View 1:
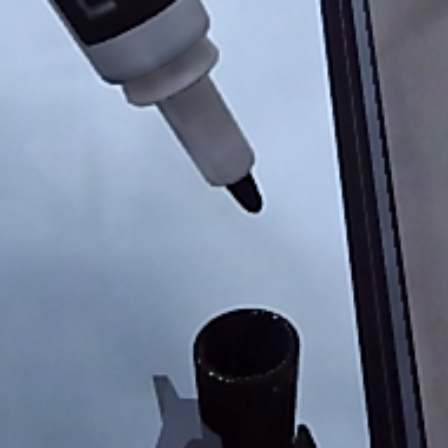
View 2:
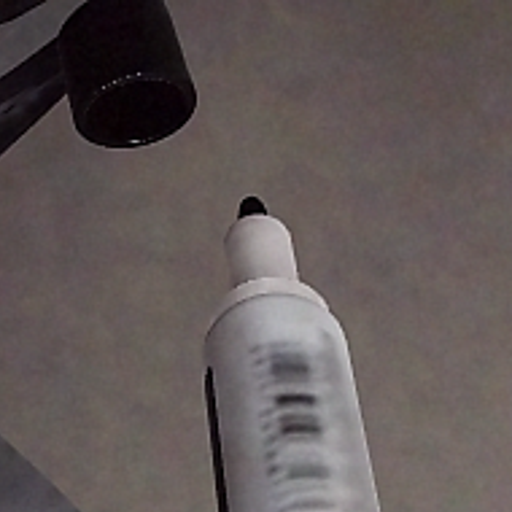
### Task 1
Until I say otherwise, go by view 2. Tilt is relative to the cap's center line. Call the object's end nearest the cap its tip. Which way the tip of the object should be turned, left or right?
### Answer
It should be turned to the left.
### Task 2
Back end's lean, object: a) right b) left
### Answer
b
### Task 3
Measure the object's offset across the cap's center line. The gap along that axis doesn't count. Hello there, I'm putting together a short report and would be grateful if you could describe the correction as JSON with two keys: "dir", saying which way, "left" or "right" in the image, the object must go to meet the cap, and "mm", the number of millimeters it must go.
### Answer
{"dir": "left", "mm": 10}
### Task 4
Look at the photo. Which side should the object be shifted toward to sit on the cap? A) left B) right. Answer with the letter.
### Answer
A
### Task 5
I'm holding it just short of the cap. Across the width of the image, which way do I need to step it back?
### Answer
To the left.
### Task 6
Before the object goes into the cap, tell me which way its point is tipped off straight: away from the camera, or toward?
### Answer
Away
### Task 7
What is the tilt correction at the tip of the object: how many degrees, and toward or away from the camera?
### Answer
26° toward the camera
